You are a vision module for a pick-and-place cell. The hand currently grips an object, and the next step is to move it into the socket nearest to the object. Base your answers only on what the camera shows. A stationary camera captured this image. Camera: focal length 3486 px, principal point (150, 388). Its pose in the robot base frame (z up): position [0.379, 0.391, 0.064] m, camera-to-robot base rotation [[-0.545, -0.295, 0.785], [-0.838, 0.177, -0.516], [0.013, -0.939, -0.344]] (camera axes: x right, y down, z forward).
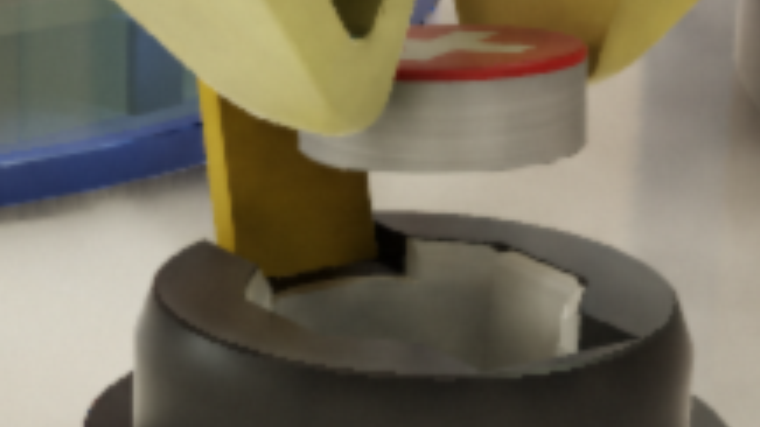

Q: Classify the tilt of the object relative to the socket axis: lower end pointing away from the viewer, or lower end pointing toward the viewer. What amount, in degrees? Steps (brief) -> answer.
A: Lower end at (443, 148)
10 mm back along its center line: (441, 19)
If it were straight, that would be at (448, 21)
The difference has a component of 3.0 px away from the viewer
At about 3.19 px/mm, that's 3.0 / 3.19 = 0.9 mm
Its rear end leans asin(0.9 / 10) = 5° that way, so its lower end points toward the viewer
Final answer: toward, 5°
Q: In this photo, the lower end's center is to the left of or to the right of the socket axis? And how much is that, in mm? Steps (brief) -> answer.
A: Lower end at (443, 148), socket at (429, 293)
Gap along the axis ≈ 11.8 mm
Pushed straight in, it lands at (436, 294)
Its miss has a component of 6.9 px to the right
Scale that way ≈ 12.85 px/mm
Offset = 6.9 / 12.85 = 0.5 mm
Final answer: right, 0.5 mm
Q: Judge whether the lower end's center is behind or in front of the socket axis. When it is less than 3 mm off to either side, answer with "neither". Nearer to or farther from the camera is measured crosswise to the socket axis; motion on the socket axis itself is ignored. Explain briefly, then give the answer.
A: Lower end at (443, 148), socket at (429, 293)
Gap along the axis ≈ 11.8 mm
Pushed straight in, it lands at (436, 294)
Its miss has a component of 0.6 px toward the viewer
Scale that way ≈ 4.05 px/mm
Offset = 0.6 / 4.05 = 0.1 mm
Final answer: neither
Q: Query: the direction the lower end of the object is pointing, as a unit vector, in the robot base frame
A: [-0.11, 0.01, -0.99]
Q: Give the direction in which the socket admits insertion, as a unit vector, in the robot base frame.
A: [0.00, 0.00, -1.00]
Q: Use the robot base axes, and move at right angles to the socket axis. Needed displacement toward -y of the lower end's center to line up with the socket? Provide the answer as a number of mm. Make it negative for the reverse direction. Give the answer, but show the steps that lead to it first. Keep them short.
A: Move to the right ≈ -0.5 mm, along [-0.62, -0.79, 0.00]
Move away from the viewer ≈ 0.1 mm, along [0.79, -0.62, 0.00]
y: -0.5 × -0.79 + 0.1 × -0.62 = 0.3 mm
Final answer: -0.3
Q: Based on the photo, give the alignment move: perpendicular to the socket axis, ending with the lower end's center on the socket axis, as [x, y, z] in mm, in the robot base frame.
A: [0.4, 0.3, 0.0]
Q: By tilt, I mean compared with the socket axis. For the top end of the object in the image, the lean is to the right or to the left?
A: left
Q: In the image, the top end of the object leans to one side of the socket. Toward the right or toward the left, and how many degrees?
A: Toward the left, 3°
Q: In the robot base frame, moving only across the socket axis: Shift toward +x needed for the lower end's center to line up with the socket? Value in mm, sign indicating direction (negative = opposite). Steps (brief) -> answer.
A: Move to the right ≈ -0.5 mm, along [-0.62, -0.79, 0.00]
Move away from the viewer ≈ 0.1 mm, along [0.79, -0.62, 0.00]
x: -0.5 × -0.62 + 0.1 × 0.79 = 0.4 mm
Final answer: 0.4
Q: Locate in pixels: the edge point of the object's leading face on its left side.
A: (300, 150)
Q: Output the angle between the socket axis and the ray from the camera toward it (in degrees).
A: 72°
